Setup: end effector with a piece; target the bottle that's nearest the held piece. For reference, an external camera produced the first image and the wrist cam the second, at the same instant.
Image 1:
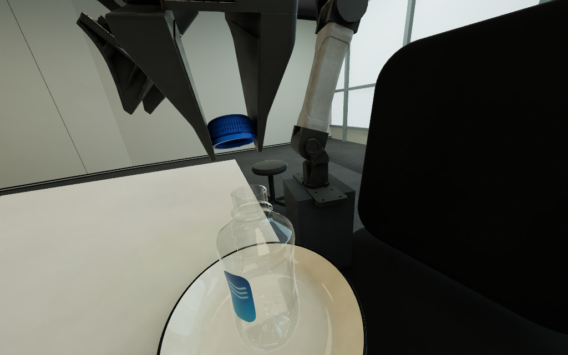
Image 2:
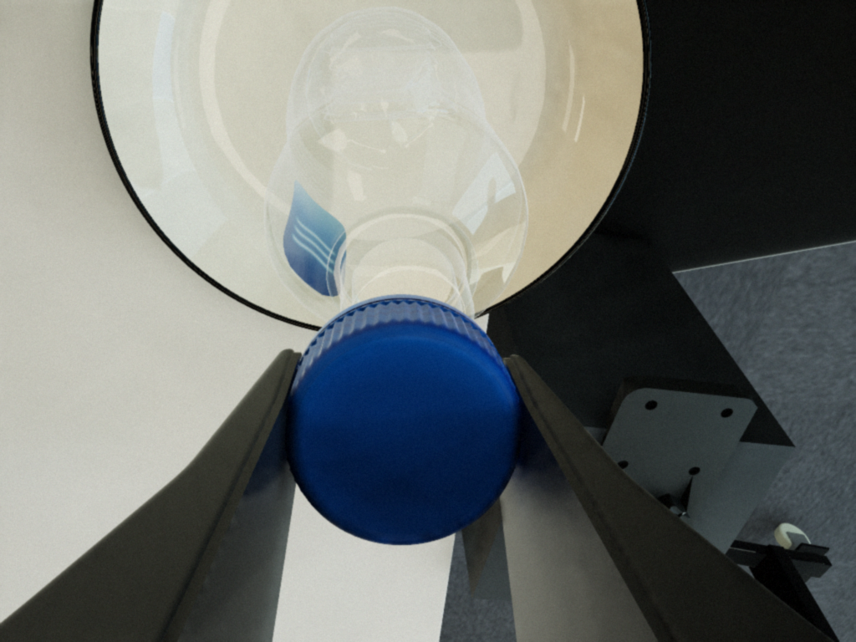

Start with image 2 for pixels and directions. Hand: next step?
Tilt the piece's back end 21° further from the camera, pivoting on its leading end. Shift the piece 2.5 mm to the right and 9.9 mm further from the camera. Then guide it straight on.
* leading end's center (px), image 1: [234, 143]
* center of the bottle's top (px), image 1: [248, 191]
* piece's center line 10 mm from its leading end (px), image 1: [231, 130]
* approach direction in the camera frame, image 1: [0.08, 0.93, 0.35]
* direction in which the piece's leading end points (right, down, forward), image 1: [0.23, 0.97, 0.02]
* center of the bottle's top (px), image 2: [407, 319]
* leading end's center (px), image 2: [400, 398]
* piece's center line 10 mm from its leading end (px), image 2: [403, 423]
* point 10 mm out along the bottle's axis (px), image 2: [411, 349]
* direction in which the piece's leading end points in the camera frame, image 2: [-0.07, -0.24, 0.97]
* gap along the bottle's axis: 34.9 mm
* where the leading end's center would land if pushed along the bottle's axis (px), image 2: [390, 277]
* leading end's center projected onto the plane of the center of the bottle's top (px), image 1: [241, 187]
